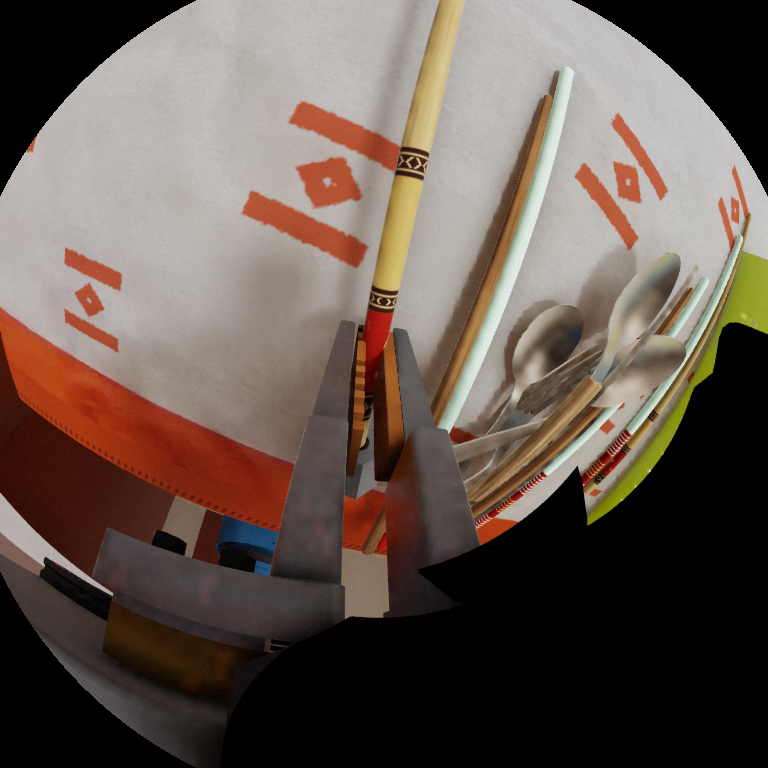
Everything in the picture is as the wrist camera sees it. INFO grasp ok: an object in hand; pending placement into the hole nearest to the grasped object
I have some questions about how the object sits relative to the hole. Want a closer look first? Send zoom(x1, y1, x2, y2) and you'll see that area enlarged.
zoom(280, 420, 380, 520)
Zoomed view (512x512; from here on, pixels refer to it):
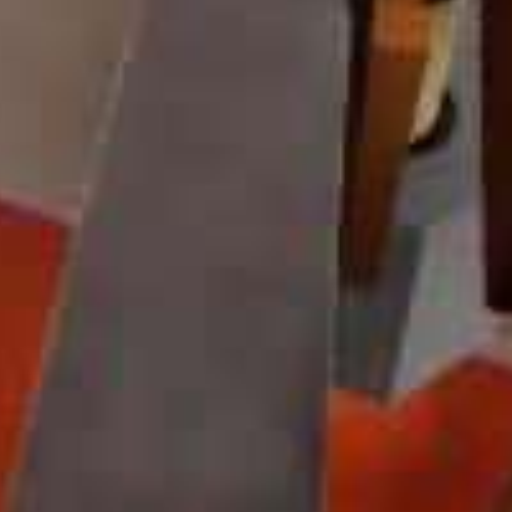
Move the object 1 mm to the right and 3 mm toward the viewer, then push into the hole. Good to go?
No. That move goes the wrong way. Move the object 1 mm to the right and 3 mm away from the viewer. Then push it straight in.
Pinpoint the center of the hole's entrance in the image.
[394, 109]
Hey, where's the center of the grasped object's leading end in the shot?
[383, 113]
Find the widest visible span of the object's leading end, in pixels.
104 px
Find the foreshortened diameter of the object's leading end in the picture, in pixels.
75 px
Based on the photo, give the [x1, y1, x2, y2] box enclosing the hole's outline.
[331, 64, 457, 157]
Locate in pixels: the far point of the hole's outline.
[402, 64]
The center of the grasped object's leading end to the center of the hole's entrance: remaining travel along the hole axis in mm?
2 mm
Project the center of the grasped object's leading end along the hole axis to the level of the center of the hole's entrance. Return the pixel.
[379, 139]
